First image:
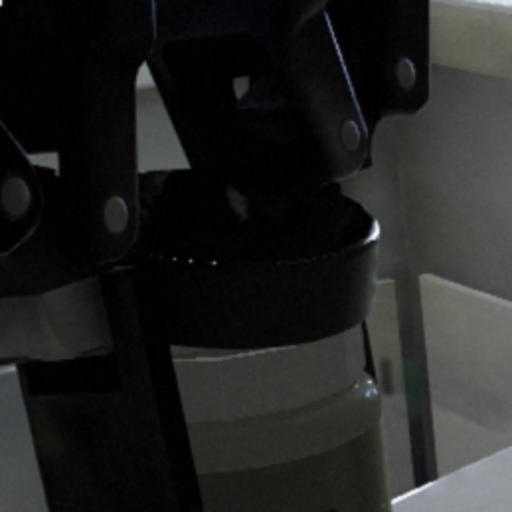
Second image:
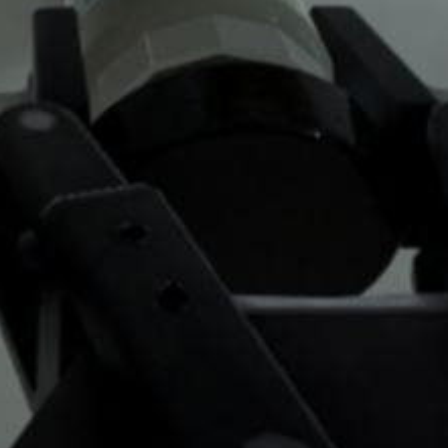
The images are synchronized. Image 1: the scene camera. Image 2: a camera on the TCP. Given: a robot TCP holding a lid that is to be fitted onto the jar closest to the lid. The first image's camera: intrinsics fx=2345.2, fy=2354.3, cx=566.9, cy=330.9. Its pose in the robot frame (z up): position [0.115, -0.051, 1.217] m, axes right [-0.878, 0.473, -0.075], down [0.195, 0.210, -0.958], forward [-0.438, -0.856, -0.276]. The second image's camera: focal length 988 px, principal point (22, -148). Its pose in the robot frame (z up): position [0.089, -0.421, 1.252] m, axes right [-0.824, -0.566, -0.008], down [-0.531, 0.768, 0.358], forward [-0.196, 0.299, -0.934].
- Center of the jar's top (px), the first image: (222, 321)
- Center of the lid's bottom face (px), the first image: (216, 293)
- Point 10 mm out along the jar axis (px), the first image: (214, 253)
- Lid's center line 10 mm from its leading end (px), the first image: (219, 225)
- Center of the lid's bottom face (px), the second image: (223, 174)
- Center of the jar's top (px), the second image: (219, 158)
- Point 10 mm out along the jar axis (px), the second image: (231, 204)
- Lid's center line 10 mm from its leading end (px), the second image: (236, 233)
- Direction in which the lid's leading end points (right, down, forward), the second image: [-0.01, -0.52, 0.85]
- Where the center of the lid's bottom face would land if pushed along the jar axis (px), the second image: (217, 156)
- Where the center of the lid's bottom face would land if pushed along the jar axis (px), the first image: (219, 322)
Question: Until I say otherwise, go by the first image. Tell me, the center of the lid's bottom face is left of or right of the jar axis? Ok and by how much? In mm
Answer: Left, 0.4 mm
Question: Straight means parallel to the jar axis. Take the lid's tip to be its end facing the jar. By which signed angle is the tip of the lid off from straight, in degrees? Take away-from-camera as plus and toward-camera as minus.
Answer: +6°
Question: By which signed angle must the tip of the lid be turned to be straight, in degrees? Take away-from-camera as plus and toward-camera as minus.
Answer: -6°
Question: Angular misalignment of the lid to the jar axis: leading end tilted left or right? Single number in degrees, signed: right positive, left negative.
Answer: -9
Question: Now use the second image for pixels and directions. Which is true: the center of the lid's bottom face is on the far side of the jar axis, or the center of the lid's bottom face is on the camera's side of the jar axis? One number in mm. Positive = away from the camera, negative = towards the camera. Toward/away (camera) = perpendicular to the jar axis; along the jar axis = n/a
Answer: -0.4
